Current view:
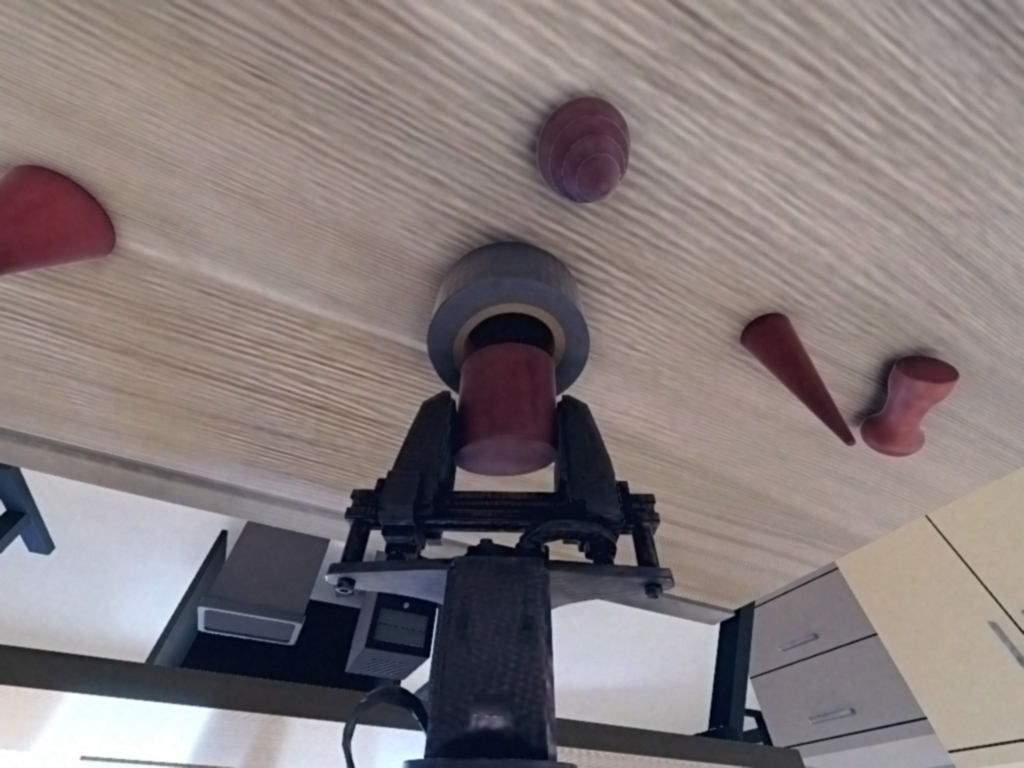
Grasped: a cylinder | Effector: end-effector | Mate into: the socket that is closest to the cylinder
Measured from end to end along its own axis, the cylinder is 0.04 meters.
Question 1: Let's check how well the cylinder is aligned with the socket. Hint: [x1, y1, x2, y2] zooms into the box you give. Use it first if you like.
[410, 290, 640, 520]
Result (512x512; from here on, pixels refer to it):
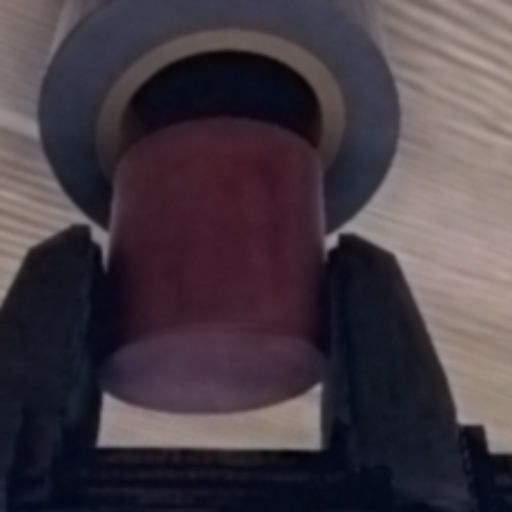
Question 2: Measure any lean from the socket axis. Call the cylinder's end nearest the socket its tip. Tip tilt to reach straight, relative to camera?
17° away from the camera.
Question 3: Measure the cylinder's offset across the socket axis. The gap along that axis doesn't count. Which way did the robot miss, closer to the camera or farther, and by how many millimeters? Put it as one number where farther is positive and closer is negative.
+3.6 mm
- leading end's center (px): [216, 178]
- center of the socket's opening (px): [218, 137]
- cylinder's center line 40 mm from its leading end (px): [211, 375]
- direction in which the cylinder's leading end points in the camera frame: [0.02, -0.85, 0.53]
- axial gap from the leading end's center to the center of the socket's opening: 8.2 mm
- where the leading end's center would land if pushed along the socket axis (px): [217, 152]
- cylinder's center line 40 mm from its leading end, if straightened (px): [212, 336]
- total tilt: 17°
